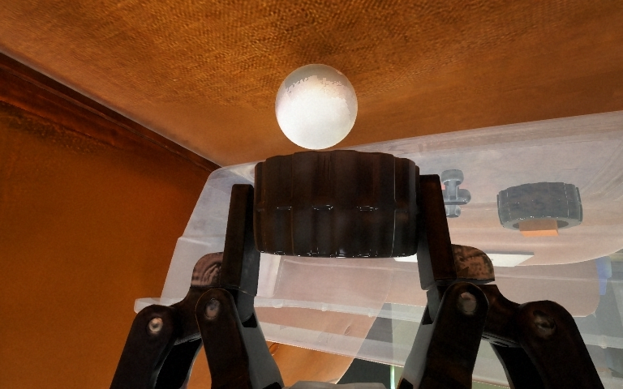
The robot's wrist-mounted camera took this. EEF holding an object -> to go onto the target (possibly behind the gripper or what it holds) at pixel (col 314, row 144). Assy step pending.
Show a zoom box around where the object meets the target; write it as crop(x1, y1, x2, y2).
crop(240, 80, 460, 300)
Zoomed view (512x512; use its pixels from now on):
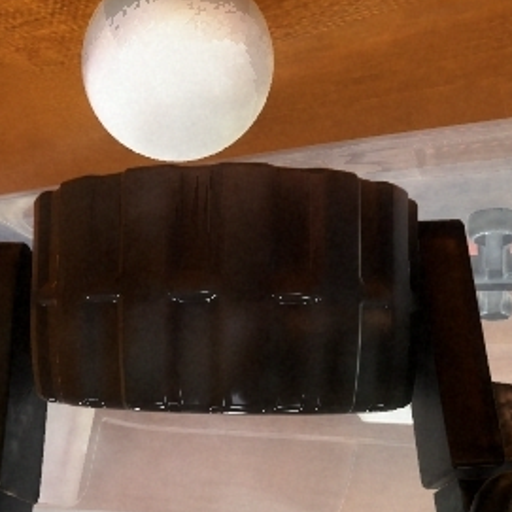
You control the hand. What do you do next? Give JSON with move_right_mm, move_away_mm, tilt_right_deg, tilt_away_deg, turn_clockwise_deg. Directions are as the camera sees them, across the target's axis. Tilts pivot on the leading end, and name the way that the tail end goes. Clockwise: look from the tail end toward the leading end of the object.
{"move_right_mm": -8.6, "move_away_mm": 9.1, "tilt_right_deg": -1, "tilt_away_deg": -10, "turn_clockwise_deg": 0}
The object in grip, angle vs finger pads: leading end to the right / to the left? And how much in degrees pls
Right, 3°
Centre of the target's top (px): (173, 149)
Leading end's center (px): (221, 208)
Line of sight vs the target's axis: 63°
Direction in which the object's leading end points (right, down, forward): [0.02, -0.99, 0.13]
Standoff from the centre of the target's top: 15.3 mm
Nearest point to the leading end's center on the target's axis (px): (170, 227)
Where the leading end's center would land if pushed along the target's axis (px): (222, 126)
